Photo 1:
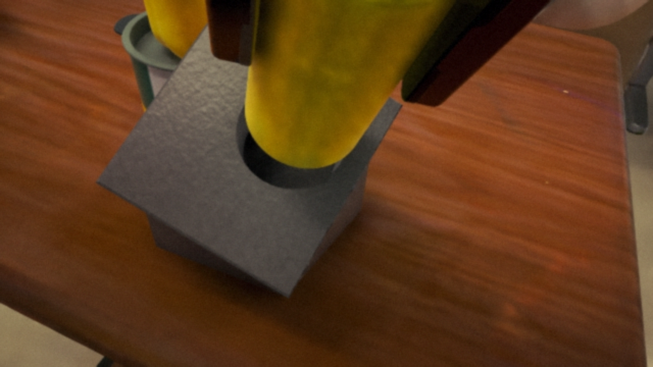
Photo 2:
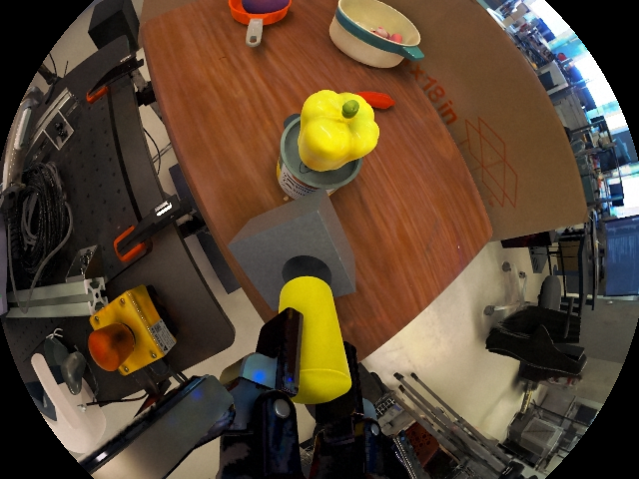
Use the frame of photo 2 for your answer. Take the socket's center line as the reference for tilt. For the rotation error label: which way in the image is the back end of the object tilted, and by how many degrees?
Right, 10°

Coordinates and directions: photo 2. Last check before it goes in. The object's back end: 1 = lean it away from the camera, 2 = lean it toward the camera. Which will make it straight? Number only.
1

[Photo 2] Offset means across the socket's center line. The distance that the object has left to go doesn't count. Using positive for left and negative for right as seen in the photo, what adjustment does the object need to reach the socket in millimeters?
+3 mm

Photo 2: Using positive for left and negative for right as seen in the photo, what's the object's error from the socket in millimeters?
-3 mm

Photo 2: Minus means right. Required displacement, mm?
3 mm
